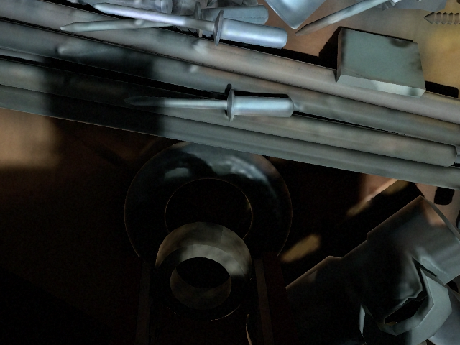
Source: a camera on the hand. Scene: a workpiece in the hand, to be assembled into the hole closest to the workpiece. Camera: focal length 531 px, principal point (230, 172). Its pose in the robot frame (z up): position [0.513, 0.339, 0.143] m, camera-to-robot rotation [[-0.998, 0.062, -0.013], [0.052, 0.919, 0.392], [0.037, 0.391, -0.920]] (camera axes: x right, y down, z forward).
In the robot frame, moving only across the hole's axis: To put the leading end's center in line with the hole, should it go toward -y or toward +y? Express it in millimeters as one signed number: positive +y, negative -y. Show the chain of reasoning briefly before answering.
Move to the right ≈ 1.1 mm, along [-1.00, 0.08, 0.00]
Move further from the camera ≈ 7.0 mm, along [0.08, 1.00, 0.00]
y: 1.1 × 0.08 + 7.0 × 1.0 = 7.1 mm
Answer: 7.1

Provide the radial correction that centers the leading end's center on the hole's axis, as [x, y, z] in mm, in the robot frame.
[-0.6, 7.1, 0.0]

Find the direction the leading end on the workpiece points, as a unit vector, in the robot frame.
[-0.08, 0.02, -1.00]

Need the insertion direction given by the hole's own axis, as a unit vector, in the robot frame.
[0.00, 0.00, -1.00]

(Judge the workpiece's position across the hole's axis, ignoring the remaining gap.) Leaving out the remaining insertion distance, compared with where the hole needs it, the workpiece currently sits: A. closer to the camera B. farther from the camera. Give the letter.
A

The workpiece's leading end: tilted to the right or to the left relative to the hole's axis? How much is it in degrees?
5 degrees right

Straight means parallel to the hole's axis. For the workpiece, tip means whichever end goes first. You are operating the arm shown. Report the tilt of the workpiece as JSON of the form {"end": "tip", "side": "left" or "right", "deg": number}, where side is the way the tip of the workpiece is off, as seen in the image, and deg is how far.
{"end": "tip", "side": "right", "deg": 5}

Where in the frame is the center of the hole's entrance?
(208, 224)

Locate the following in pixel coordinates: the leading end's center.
(204, 264)

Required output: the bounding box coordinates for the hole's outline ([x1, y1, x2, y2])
[153, 174, 263, 271]

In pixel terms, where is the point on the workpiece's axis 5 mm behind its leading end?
(202, 275)

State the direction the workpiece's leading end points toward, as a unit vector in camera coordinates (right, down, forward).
[0.05, -0.37, 0.93]

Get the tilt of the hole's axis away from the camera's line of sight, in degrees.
29

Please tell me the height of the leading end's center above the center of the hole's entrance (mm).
32.6

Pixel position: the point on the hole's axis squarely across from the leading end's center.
(208, 288)

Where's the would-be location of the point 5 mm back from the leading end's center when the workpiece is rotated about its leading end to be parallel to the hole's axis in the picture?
(204, 276)

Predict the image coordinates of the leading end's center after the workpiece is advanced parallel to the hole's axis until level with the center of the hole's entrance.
(205, 203)
